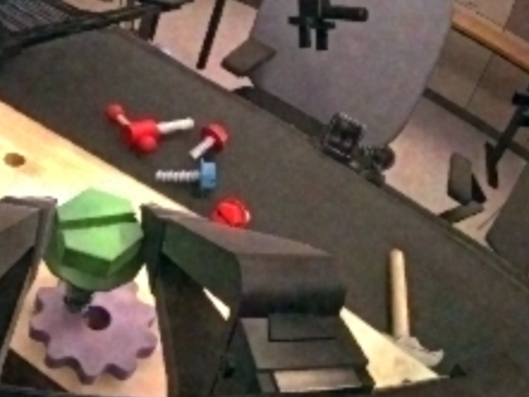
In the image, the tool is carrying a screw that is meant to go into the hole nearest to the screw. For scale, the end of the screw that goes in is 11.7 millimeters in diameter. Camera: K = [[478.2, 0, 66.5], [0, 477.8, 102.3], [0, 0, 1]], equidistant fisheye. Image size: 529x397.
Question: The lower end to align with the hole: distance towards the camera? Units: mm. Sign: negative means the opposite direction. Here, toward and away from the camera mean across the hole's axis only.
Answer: 1.4

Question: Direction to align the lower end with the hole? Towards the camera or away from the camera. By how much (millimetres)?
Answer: Towards, 1.4 mm

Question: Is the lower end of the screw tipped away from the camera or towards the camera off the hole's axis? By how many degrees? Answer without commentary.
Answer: Away, 9.7 deg

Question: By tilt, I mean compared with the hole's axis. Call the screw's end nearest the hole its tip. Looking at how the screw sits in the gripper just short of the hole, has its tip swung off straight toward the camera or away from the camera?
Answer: Its tip has swung 9.7° away from the camera.

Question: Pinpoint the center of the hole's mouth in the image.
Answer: (96,317)

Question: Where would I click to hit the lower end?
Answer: (75,302)

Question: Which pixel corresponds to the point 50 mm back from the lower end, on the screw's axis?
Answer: (94,235)

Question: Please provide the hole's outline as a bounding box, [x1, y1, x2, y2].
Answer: [82, 305, 111, 330]

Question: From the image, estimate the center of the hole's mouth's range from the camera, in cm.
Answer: 19.6 cm

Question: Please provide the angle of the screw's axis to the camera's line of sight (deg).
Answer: 25.6 deg

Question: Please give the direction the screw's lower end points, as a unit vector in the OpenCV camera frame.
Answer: [-0.10, 0.75, 0.66]

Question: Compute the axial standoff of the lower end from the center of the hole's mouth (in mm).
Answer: 3.6 mm

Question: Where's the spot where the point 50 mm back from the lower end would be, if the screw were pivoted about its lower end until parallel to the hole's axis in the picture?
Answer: (101,217)

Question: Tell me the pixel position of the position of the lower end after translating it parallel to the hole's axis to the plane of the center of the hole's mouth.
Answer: (74,307)
